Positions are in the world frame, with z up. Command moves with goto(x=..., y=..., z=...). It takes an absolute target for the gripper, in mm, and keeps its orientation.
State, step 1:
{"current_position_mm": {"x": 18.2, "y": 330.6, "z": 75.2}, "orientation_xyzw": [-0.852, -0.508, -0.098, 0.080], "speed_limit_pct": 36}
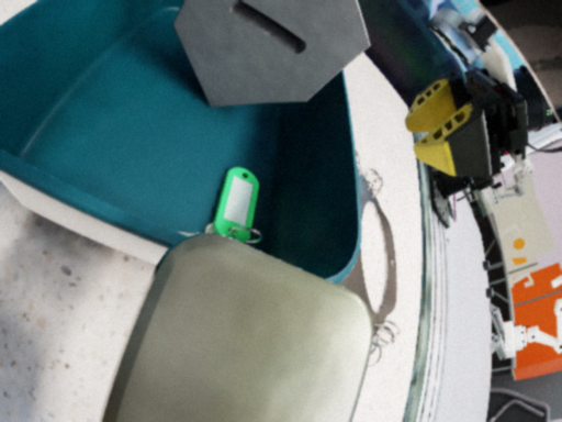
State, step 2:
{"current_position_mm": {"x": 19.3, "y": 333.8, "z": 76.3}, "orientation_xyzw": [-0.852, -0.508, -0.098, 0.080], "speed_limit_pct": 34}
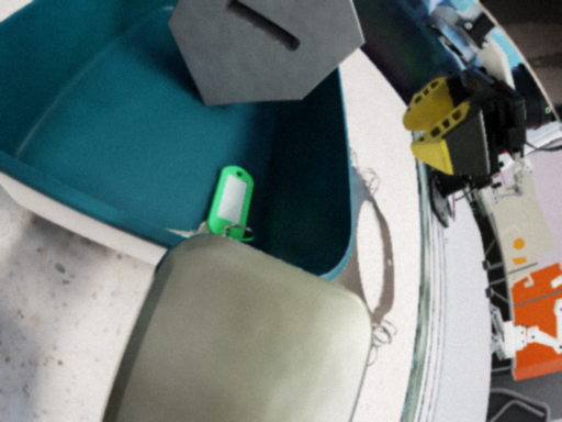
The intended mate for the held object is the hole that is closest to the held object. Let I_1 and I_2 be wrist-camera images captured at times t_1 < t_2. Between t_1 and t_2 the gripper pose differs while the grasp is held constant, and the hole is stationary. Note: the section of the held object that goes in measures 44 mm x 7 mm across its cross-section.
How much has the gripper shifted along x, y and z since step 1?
{"x": 1.1, "y": 3.2, "z": 1.1}
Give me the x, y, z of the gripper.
{"x": 19.3, "y": 333.8, "z": 76.3}
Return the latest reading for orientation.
[-0.852, -0.508, -0.098, 0.080]
